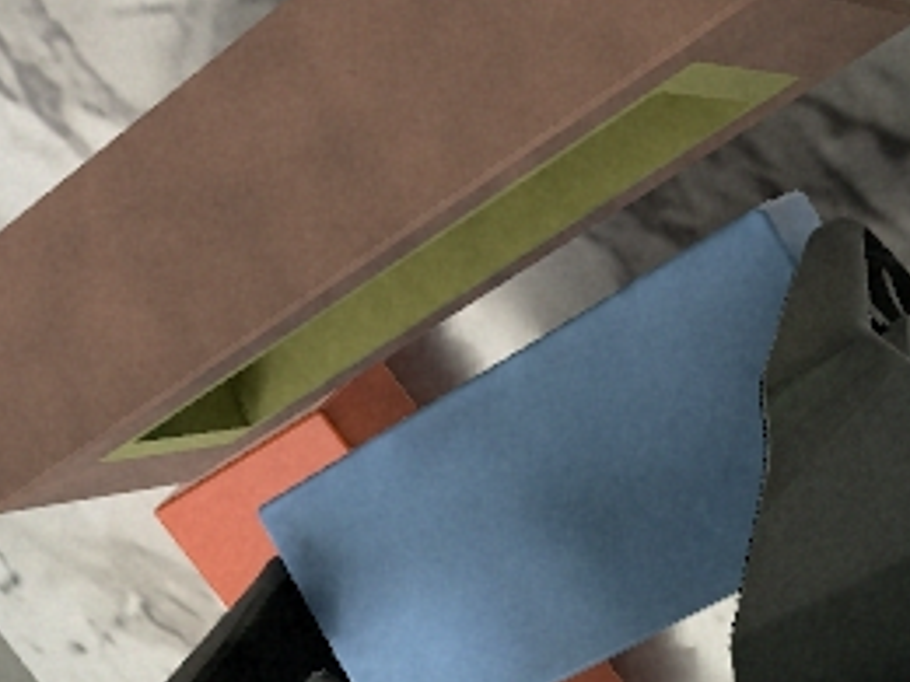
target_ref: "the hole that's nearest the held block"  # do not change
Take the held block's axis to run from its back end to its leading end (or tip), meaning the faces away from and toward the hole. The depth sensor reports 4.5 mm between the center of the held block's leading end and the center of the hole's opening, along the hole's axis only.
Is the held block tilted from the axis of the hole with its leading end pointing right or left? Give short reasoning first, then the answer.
Leading end at [517, 354]
20 mm back along its center line: [623, 538]
If it were straight, that would be at [603, 548]
The difference has a component of 23.3 px right
At about 10.73 px/mm, that's 23.3 / 10.73 = 2.2 mm
Its back end leans asin(2.2 / 20) = 6° that way, so its leading end points left
Final answer: Left
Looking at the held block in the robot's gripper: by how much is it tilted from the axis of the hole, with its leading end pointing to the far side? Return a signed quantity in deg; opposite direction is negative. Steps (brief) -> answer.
If it were straight, the held block would be seen about 78° from end-on
It's seen about 88° from end-on
Its back end leans 88 - 78 = 10° to the far side, so its leading end points to the near side
Final answer: -10
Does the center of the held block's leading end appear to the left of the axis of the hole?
No
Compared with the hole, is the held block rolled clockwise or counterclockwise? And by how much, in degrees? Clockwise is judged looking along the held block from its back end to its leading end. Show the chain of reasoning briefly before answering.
Across its leading end, its midline runs from [287, 491] to [782, 195]
Matched to the hole, that would run from [304, 483] to [770, 200]
So it's rolled about 6° clockwise
Final answer: 6 deg clockwise
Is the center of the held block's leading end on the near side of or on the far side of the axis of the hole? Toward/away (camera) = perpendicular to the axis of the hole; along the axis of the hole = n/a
Far side
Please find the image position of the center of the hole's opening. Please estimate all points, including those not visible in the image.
[425, 283]
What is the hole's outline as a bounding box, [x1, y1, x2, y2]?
[130, 91, 756, 443]
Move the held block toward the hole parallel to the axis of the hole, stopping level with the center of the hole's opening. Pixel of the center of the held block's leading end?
[498, 311]
